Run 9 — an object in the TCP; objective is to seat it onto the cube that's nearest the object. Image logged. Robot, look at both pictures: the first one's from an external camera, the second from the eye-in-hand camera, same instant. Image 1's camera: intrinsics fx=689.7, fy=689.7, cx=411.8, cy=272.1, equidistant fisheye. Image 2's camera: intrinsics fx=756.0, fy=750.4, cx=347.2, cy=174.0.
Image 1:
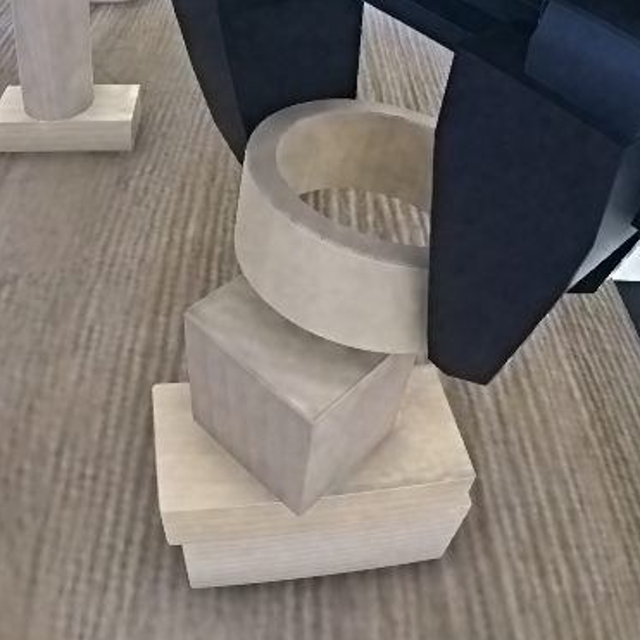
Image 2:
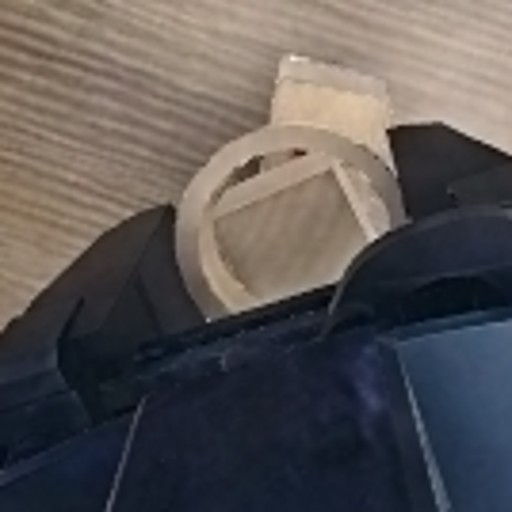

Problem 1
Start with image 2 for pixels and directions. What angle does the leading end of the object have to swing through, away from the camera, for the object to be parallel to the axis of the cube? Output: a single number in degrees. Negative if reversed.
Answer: -5

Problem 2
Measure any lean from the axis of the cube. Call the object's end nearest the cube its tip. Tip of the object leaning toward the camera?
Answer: No

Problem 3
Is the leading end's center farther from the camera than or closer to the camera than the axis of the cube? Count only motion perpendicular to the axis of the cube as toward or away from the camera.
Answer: closer

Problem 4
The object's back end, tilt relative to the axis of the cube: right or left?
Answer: left
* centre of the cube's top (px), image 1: (307, 316)
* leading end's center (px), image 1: (369, 251)
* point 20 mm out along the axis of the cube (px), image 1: (319, 219)
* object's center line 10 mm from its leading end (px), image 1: (384, 198)
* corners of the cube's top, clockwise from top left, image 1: (178, 307), (304, 231), (433, 323), (311, 425)
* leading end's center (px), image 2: (299, 227)
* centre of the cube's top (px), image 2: (299, 252)
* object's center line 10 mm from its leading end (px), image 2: (296, 237)
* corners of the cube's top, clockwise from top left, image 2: (205, 222), (334, 162), (391, 282), (266, 338)
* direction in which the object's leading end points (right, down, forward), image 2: [-0.01, -0.10, 0.99]
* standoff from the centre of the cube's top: 12.2 mm
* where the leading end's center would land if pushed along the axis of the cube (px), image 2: (301, 212)
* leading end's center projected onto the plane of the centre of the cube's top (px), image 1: (358, 307)

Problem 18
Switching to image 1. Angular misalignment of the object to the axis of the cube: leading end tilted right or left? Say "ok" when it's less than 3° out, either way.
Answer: left

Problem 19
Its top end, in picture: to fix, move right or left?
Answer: left

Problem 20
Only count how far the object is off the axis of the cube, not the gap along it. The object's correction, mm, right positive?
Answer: -8.0 mm

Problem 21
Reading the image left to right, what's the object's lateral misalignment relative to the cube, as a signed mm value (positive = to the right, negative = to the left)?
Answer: +8.0 mm
